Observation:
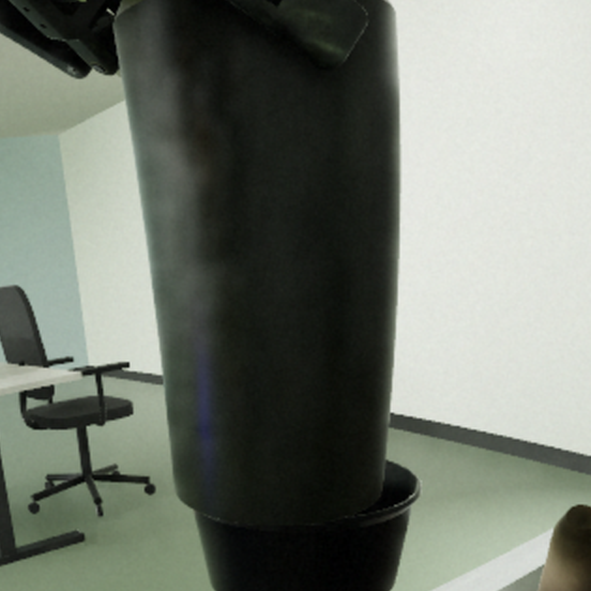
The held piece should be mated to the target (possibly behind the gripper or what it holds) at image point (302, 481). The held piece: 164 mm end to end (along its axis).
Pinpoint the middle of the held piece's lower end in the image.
(278, 484)
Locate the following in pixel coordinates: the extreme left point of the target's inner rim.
(189, 485)
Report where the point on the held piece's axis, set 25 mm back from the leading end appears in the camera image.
(277, 412)
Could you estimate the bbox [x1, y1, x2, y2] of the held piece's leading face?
[174, 451, 382, 526]
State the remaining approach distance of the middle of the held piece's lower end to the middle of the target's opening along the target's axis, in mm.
3.3 mm
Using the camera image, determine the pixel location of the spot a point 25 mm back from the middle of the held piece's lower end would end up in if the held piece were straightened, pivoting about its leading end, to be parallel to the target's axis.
(274, 411)
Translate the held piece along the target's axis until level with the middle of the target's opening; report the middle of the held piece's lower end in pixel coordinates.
(278, 493)
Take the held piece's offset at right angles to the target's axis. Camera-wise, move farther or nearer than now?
Farther
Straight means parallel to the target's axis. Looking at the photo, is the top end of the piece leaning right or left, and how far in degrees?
Right, 2°
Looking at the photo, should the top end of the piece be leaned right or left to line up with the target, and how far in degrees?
Left, 2°
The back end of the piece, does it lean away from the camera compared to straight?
No
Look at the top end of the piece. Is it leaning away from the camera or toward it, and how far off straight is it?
Toward the camera, 3 degrees
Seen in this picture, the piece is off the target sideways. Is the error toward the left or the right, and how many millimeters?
Toward the left, 8.4 mm
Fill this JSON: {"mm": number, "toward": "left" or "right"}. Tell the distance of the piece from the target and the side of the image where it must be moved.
{"mm": 8.4, "toward": "right"}
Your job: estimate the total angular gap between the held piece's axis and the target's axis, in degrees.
4
